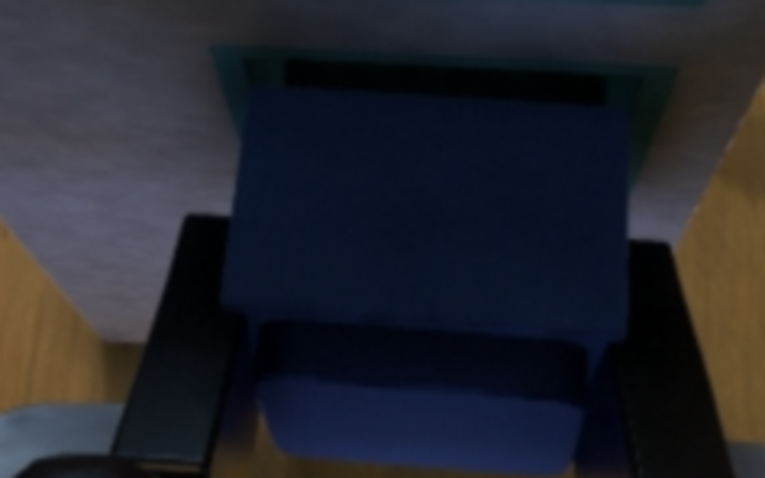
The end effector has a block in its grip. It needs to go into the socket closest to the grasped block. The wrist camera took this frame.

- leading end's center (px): x=436, y=167
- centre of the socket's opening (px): x=440, y=132
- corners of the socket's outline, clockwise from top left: x=240, y=56, x=645, y=76, x=605, y=196, x=274, y=178
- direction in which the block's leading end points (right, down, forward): [0.09, -0.87, 0.49]
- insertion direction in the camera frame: [0.07, -0.91, 0.42]
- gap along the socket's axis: 3 mm
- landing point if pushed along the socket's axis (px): x=438, y=138

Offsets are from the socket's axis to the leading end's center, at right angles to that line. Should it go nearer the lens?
Yes

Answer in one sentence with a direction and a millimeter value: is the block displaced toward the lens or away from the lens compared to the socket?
It is displaced 2 mm away from the lens.

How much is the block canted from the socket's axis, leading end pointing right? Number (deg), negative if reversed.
1.1

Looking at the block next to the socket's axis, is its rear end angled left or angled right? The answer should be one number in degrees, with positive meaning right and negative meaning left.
-1.1

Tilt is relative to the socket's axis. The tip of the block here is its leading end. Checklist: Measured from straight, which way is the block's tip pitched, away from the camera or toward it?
The tip is pitched 4.7° away from the camera.

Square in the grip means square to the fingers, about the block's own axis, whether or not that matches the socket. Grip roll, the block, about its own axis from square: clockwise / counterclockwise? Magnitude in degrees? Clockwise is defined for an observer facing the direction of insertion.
counterclockwise, 2.5°

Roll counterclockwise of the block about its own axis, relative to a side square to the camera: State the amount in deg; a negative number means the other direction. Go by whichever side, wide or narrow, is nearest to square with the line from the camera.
1.6
